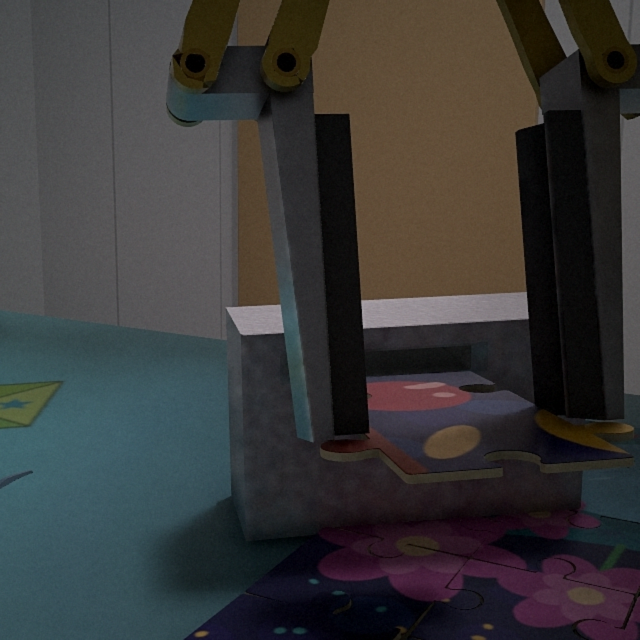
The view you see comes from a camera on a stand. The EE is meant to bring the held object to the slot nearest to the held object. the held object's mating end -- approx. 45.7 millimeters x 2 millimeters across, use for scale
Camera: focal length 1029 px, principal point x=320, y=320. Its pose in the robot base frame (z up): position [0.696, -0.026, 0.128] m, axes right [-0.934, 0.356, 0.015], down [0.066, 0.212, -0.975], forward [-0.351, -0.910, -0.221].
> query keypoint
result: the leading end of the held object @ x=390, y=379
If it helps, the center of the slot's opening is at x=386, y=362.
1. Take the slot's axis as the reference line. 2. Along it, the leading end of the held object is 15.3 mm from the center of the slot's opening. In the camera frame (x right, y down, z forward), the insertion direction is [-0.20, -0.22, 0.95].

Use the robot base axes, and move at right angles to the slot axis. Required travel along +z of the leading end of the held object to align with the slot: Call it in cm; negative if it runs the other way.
+0.03

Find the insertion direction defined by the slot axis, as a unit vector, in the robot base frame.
[-0.16, -0.99, 0.00]

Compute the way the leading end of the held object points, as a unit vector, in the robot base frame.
[-0.15, -0.99, -0.08]

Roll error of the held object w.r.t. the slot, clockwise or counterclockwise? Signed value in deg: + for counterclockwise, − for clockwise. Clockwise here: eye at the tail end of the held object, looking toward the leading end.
-0.8

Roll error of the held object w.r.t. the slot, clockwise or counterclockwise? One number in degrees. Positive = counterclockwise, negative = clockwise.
-0.8

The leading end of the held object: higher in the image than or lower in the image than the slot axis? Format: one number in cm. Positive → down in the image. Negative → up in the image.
+0.02

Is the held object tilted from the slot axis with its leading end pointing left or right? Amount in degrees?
0.7° left

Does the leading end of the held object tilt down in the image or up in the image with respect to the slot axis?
Down

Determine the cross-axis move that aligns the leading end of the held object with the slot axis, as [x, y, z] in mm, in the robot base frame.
[-2.8, 0.4, 0.3]
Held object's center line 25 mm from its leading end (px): x=419, y=398
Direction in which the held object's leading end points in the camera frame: [-0.21, -0.14, 0.97]
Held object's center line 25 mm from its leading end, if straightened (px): x=418, y=406
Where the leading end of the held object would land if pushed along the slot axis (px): x=376, y=364
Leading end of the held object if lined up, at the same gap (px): x=401, y=377
